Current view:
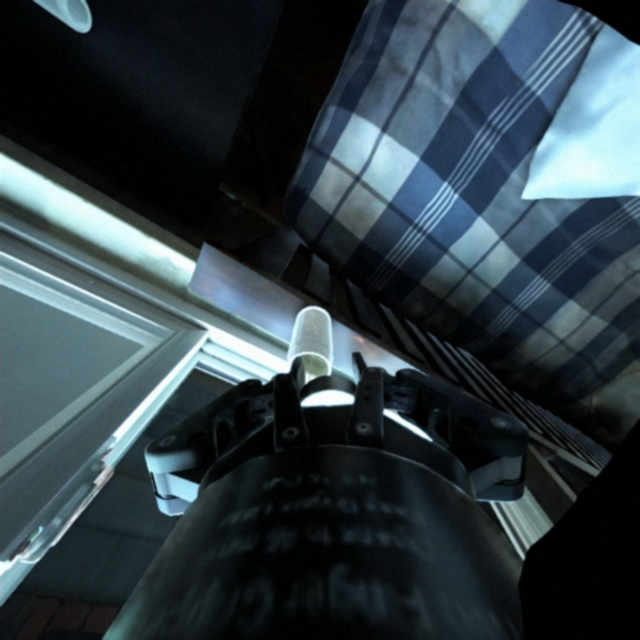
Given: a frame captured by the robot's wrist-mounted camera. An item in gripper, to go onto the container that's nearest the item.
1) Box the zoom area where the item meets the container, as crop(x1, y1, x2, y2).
crop(240, 270, 410, 440)
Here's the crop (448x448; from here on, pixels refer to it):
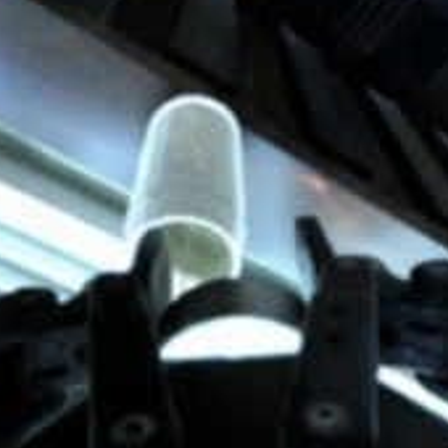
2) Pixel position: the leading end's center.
(237, 339)
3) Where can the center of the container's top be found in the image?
(182, 262)
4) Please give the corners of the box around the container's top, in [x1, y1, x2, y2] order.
[124, 216, 239, 303]
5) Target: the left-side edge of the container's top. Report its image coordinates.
(124, 260)
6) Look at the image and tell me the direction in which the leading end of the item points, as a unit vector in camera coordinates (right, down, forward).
[0.01, -0.44, 0.90]
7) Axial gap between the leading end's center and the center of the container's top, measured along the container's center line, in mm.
35 mm
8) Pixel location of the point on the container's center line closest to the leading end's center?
(175, 351)
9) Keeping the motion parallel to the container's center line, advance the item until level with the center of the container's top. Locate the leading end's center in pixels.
(234, 251)
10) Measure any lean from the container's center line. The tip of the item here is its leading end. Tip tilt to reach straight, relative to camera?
2.8° toward the camera.
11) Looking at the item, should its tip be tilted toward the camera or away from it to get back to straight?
toward
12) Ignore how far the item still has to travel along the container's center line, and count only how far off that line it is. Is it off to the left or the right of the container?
right
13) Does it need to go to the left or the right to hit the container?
left
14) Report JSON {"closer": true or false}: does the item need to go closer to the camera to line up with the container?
{"closer": false}
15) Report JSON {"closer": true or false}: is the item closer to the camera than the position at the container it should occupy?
{"closer": true}
